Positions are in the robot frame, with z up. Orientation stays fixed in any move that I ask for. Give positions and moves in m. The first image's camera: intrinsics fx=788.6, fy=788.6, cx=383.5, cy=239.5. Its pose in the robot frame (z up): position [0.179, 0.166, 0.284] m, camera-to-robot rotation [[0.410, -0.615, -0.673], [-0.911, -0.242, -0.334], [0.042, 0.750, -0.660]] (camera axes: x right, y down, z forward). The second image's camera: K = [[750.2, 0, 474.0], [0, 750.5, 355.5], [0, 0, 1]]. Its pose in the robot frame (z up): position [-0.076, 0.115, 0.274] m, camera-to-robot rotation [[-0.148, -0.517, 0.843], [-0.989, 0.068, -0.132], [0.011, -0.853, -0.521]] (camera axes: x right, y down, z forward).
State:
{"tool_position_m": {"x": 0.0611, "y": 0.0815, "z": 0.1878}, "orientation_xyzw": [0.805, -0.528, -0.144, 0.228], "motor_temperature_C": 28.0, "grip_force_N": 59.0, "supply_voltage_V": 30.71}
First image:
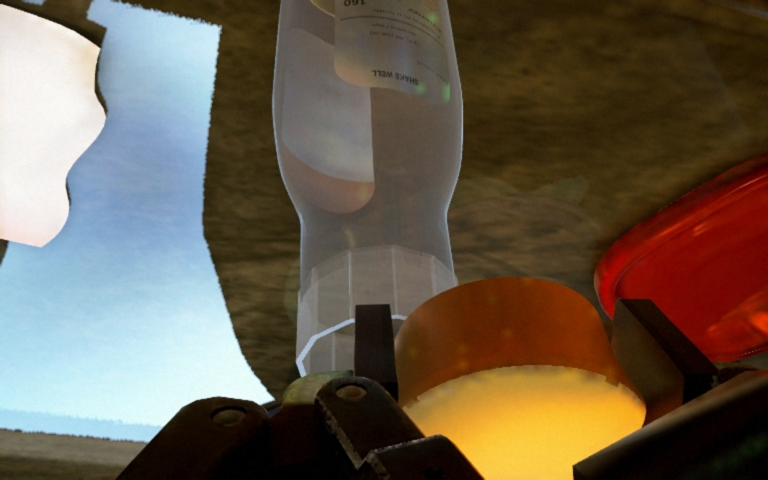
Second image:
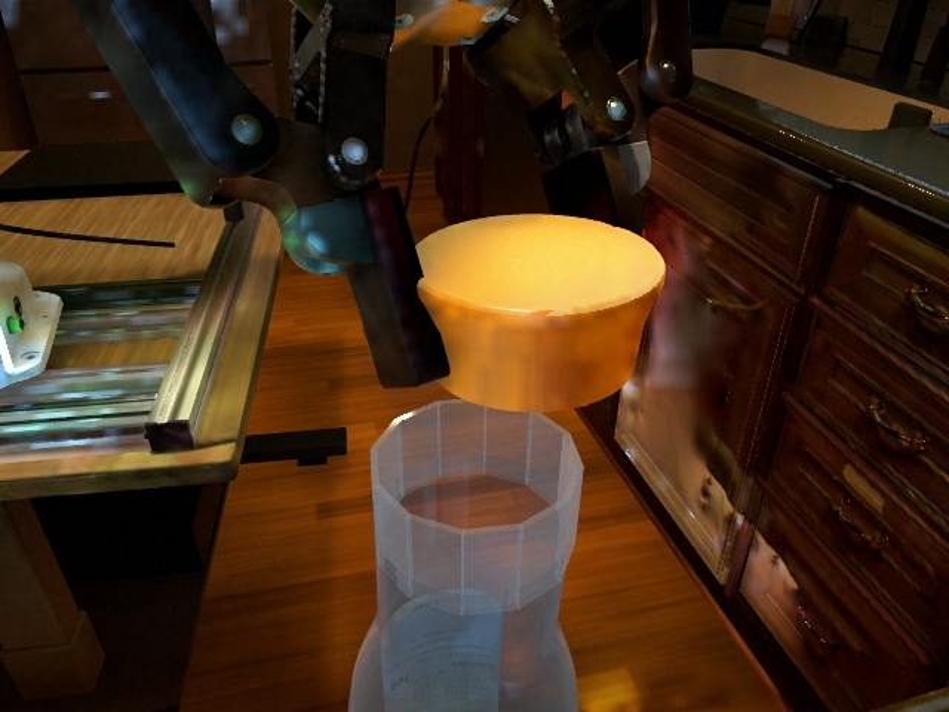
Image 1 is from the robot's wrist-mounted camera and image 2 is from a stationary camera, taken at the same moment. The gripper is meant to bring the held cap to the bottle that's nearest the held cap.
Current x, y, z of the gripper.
{"x": 0.0611, "y": 0.0815, "z": 0.1878}

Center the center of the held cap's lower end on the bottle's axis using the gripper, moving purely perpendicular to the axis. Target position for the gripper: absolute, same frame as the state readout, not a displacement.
{"x": 0.0362, "y": 0.0973, "z": 0.1878}

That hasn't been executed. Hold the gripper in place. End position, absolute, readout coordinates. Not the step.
{"x": 0.0611, "y": 0.0815, "z": 0.1878}
